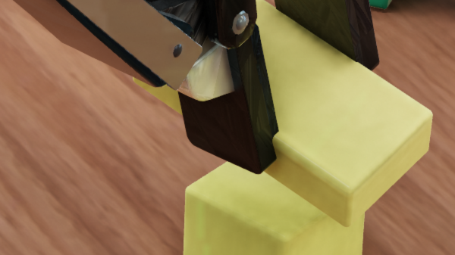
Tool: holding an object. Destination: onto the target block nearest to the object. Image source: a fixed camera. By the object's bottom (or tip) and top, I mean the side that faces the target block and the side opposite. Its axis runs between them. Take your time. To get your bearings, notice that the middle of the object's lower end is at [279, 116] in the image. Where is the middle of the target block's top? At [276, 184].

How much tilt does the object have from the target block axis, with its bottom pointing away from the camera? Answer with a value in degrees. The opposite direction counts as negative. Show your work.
If it were straight, the object would be seen about 56° from end-on
It's seen about 38° from end-on
Its top leans 56 - 38 = 18° towards the camera, so its bottom points away from the camera
Answer: 18

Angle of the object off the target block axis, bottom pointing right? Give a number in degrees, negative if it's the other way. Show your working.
Bottom at [279, 116]
10 mm back along its center line: [282, 87]
If it were straight, that would be at [281, 78]
The difference has a component of 1.2 px right
At about 4.68 px/mm, that's 1.2 / 4.68 = 0.3 mm
Its top leans asin(0.3 / 10) = 2° that way, so its bottom points left
Answer: -2

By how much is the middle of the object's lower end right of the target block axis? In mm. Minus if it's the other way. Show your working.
Bottom at [279, 116], target block at [276, 184]
Gap along the axis ≈ 17.9 mm
Pushed straight on, it lands at [276, 183]
Its miss has a component of 0.1 px right
Scale that way ≈ 4.56 px/mm
Offset = 0.1 / 4.56 = 0.0 mm
Answer: 0.0

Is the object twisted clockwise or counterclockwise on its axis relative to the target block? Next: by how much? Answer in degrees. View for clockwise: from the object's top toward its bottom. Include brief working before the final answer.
Across its bottom, its midline runs from [173, 44] to [389, 190]
Matched to the target block, that would run from [175, 42] to [386, 193]
So it's rolled about 2° counterclockwise
Answer: 2° counterclockwise

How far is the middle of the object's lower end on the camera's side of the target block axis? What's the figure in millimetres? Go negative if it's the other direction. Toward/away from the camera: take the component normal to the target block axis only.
-0.2

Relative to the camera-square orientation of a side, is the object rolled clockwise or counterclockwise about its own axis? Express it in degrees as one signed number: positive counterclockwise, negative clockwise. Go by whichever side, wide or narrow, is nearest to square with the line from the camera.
-35

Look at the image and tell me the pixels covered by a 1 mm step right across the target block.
4.6

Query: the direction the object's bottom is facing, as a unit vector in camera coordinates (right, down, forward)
[-0.06, 0.60, 0.80]
